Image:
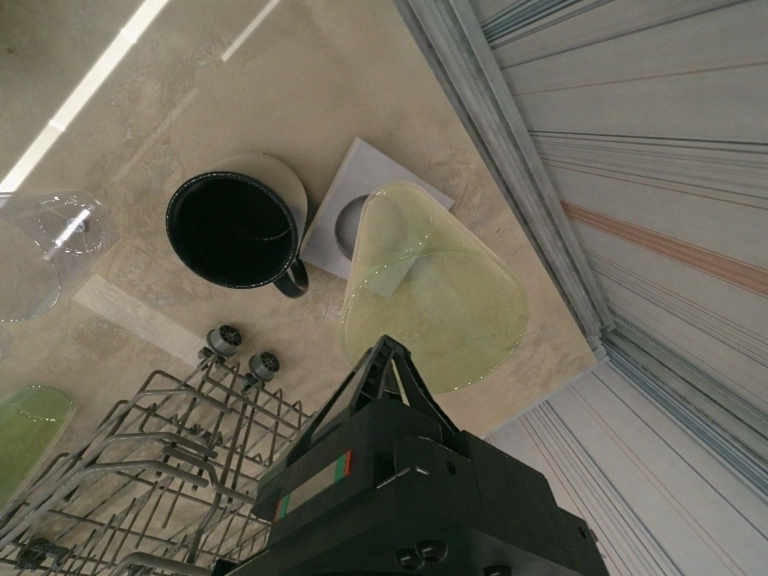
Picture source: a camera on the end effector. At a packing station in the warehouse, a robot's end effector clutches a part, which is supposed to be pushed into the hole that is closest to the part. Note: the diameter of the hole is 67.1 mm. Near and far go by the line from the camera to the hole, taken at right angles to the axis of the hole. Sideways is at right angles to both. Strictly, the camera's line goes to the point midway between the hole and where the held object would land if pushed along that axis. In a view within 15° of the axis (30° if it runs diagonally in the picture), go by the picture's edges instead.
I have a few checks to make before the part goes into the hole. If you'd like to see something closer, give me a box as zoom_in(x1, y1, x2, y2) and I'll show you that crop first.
zoom_in(300, 0, 620, 320)
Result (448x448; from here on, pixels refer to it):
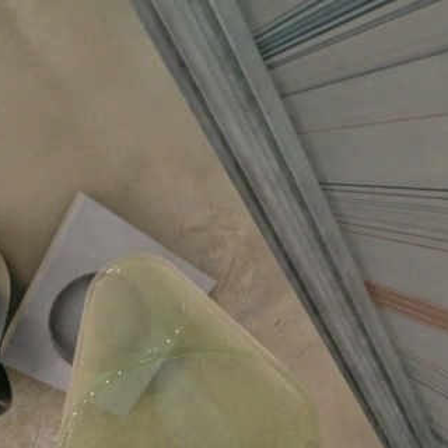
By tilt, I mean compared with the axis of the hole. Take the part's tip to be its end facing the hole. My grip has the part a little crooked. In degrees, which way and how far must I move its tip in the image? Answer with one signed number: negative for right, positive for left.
7°
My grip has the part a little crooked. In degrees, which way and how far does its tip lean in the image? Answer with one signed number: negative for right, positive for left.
-7°
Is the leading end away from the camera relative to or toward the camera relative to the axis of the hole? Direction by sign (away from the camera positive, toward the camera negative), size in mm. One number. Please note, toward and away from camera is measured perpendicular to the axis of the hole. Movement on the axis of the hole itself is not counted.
-6.3
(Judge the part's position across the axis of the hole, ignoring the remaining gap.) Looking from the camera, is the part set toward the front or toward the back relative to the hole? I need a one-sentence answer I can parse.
It is set toward the front.
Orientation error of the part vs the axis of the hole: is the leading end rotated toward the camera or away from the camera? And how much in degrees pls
toward, 1°
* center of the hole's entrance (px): (101, 325)
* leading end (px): (137, 306)
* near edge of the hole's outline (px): (73, 279)
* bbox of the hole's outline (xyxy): [48, 271, 152, 373]
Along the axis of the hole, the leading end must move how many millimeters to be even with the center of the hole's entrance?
Unclear from this far: probably 14 to 43 mm. A closer look would help.
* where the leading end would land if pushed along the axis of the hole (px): (130, 296)
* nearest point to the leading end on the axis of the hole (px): (106, 337)
